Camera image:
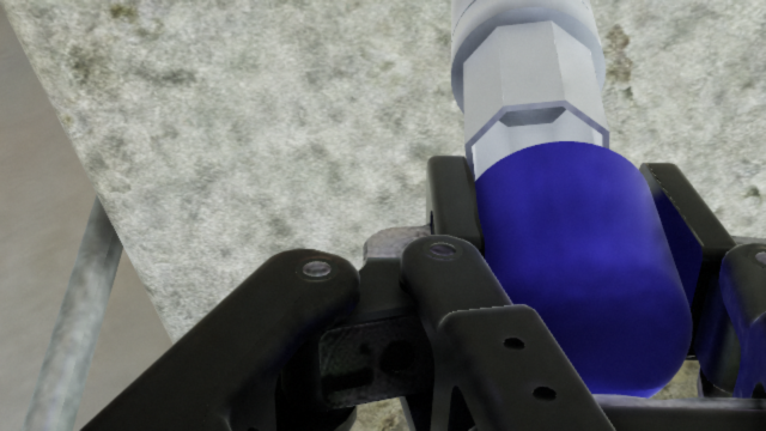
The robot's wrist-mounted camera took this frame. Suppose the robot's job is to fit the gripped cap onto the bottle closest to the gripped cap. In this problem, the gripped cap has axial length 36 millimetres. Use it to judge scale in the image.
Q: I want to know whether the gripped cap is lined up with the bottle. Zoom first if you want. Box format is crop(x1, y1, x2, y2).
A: crop(320, 0, 710, 390)
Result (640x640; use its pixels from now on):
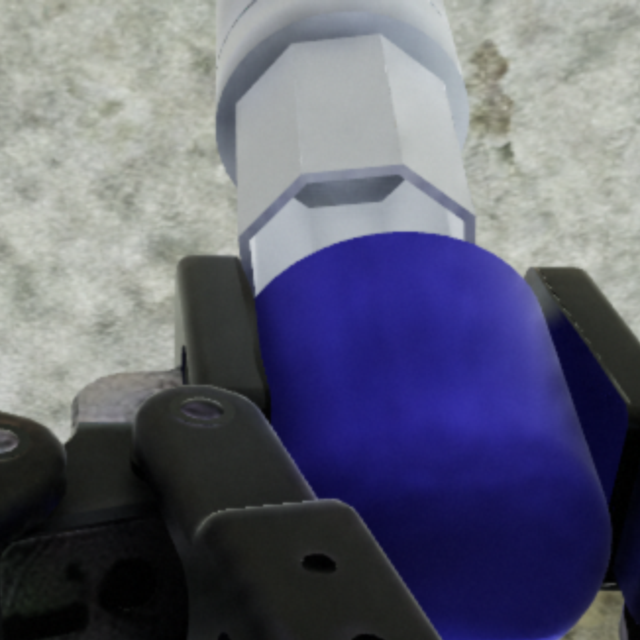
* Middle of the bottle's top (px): (356, 266)
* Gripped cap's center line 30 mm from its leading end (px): (427, 555)
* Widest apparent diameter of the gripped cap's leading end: 319 px
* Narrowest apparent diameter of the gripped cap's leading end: 237 px
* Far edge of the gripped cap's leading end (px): (400, 470)
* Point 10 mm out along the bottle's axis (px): (363, 316)
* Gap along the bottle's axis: 15 mm
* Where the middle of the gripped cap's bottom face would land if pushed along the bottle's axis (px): (374, 280)
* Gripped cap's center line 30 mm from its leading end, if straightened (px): (414, 555)
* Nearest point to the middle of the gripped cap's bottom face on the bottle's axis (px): (367, 346)
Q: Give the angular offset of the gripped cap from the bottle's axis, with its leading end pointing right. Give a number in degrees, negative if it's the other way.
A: -2
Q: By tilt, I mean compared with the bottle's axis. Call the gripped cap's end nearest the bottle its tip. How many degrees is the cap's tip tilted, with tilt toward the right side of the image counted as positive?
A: -2°
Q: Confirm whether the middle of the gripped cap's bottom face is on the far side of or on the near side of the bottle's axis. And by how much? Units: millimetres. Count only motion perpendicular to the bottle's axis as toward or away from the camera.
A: Far side, 2 mm
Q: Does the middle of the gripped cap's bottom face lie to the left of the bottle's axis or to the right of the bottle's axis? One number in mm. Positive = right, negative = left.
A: 2
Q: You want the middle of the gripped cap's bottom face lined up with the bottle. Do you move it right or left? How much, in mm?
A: Left, 2 mm
